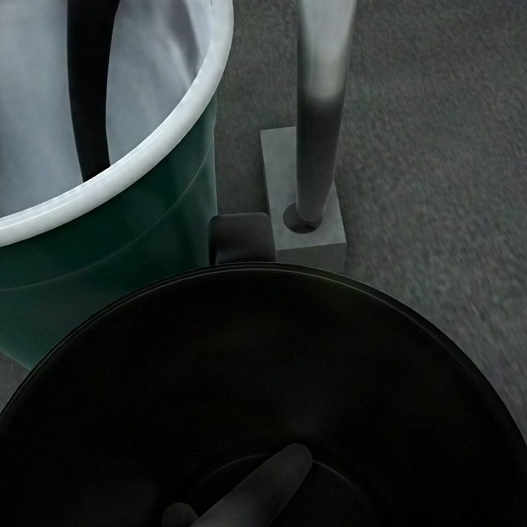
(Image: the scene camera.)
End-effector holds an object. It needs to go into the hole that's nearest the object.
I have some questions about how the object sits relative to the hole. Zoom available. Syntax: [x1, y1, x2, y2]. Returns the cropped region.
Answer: [270, 140, 380, 250]
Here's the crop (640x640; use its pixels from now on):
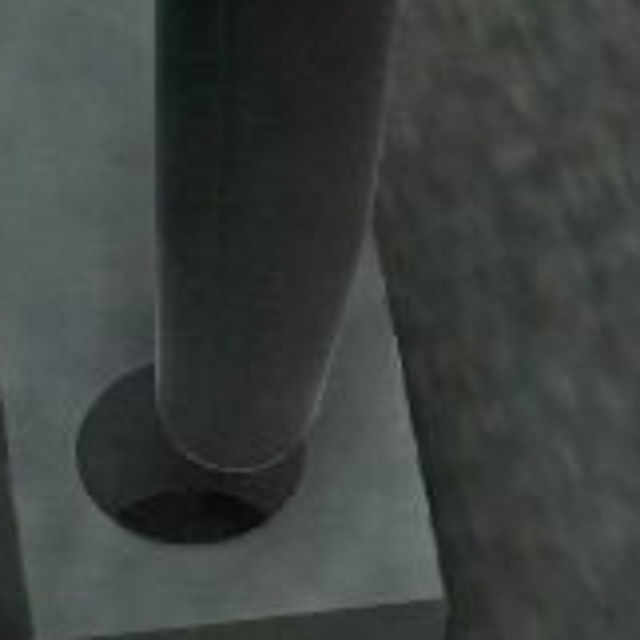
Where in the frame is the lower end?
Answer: [234, 412]
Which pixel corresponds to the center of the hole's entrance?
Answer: [190, 450]
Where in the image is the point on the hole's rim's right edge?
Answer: [306, 451]
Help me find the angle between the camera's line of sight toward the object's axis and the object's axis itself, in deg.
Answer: 29°
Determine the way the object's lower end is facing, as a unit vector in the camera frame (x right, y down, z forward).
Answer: [0.01, 0.41, 0.91]
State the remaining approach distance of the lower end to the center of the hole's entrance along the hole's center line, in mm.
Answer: 2.6 mm
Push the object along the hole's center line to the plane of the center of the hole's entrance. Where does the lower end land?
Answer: [234, 437]
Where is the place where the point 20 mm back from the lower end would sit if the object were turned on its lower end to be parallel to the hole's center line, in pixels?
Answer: [240, 197]
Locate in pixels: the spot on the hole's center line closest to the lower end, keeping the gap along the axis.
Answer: [190, 425]
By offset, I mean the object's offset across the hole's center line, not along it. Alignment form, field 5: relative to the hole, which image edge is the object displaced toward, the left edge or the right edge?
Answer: Right edge
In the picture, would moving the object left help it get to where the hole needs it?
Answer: Yes
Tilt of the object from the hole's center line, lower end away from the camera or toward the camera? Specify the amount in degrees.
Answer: away, 6°
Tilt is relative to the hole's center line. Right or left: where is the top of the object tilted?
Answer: right
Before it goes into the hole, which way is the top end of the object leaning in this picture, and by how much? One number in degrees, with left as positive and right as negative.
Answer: -3°
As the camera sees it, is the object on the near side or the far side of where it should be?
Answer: the far side
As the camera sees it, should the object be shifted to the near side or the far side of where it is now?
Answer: the near side
